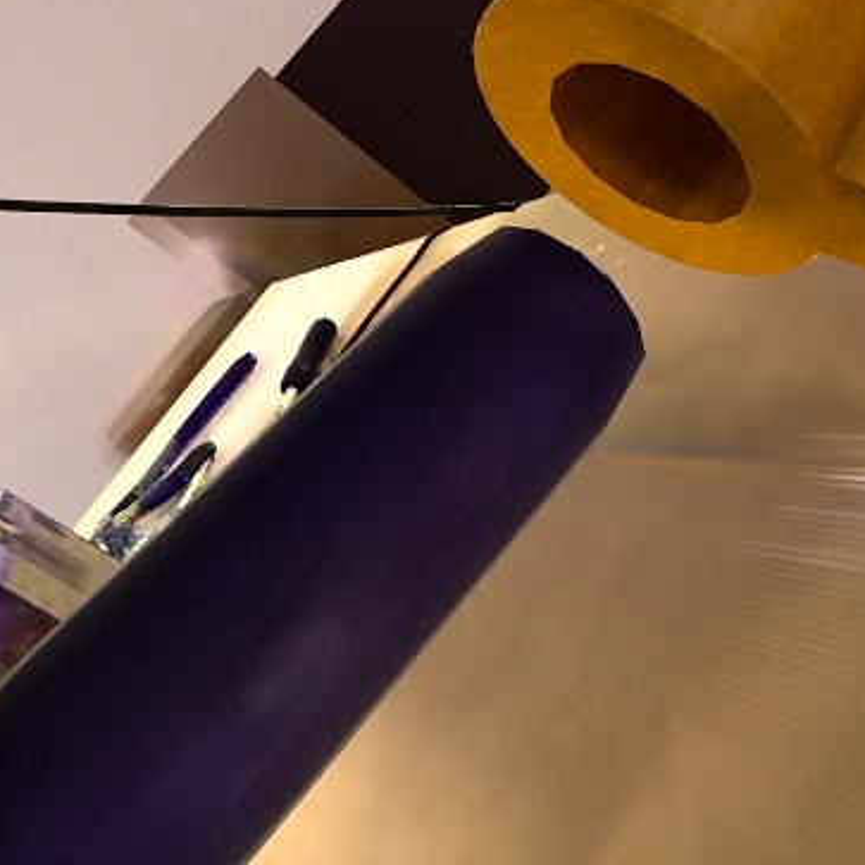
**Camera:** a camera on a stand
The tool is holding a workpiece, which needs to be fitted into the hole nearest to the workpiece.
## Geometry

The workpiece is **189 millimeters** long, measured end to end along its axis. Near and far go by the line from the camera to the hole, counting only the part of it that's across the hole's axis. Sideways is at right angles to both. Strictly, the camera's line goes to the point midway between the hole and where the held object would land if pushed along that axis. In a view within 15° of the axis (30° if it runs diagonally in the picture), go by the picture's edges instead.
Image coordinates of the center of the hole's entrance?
(648, 147)
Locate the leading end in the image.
(574, 289)
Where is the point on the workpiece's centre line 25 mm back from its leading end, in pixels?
(407, 473)
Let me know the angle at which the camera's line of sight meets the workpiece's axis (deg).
59.6
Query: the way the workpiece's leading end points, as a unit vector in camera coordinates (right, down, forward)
[0.51, -0.64, 0.57]
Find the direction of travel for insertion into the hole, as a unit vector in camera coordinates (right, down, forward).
[0.43, -0.77, 0.46]
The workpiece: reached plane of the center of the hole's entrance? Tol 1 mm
No
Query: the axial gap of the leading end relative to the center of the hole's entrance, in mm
20.0
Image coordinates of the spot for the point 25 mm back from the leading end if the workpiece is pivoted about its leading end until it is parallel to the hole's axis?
(436, 505)
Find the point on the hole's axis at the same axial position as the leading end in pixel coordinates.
(555, 291)
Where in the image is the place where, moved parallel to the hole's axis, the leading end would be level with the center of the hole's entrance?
(668, 142)
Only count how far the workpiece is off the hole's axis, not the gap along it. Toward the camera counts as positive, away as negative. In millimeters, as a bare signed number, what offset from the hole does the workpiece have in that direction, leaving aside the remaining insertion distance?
3.0
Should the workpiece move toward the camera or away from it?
away
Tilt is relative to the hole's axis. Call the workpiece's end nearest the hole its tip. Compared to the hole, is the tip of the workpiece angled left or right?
Right.
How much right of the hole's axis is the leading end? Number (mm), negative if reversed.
1.5
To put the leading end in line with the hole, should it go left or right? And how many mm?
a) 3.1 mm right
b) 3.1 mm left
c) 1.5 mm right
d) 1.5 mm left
d
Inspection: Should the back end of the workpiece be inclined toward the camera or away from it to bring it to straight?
The back end should be inclined 6.8° away from the camera.
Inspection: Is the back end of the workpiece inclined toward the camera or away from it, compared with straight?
The back end is inclined 6.8° toward the camera.
